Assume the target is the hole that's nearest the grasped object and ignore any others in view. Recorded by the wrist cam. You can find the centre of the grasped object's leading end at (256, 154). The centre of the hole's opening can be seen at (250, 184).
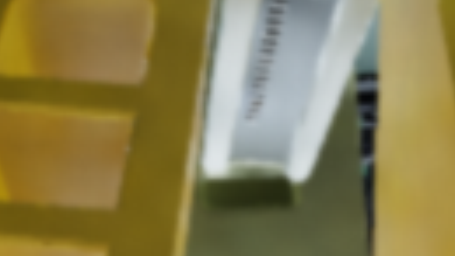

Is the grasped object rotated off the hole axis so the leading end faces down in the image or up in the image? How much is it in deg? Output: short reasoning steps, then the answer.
Leading end at (256, 154)
50 mm back along its center line: (292, 14)
If it were straight, that would be at (281, 58)
The difference has a component of 45.3 px up in the image
At about 9.06 px/mm, that's 45.3 / 9.06 = 5.0 mm
Its tail end leans asin(5.0 / 50) = 6° that way, so its leading end points down in the image
So: down, 6°

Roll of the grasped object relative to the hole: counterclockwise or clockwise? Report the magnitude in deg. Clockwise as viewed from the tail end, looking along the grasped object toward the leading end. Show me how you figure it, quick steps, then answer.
Across its leading end, its midline runs from (202, 149) to (309, 160)
Matched to the hole, that would run from (202, 156) to (309, 153)
So it's rolled about 8° clockwise
So: clockwise, 8°

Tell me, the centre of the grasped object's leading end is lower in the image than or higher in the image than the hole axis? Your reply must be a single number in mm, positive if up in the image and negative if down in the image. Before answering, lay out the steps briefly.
Leading end at (256, 154), hole at (250, 184)
Gap along the axis ≈ 23.2 mm
Pushed straight in, it lands at (248, 184)
Its miss has a component of 0.1 px down in the image
Scale that way ≈ 6.37 px/mm
Offset = 0.1 / 6.37 = 0.0 mm
So: 0.0

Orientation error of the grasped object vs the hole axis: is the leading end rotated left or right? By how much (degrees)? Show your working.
Leading end at (256, 154)
50 mm back along its center line: (292, 14)
If it were straight, that would be at (281, 58)
The difference has a component of 12.0 px right
At about 9.34 px/mm, that's 12.0 / 9.34 = 1.3 mm
Its tail end leans asin(1.3 / 50) = 1° that way, so its leading end points left
So: left, 1°
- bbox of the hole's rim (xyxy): [199, 158, 302, 210]
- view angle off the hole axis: 11°
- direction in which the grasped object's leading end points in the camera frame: [-0.09, 0.49, 0.87]
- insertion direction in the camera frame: [-0.06, 0.40, 0.91]
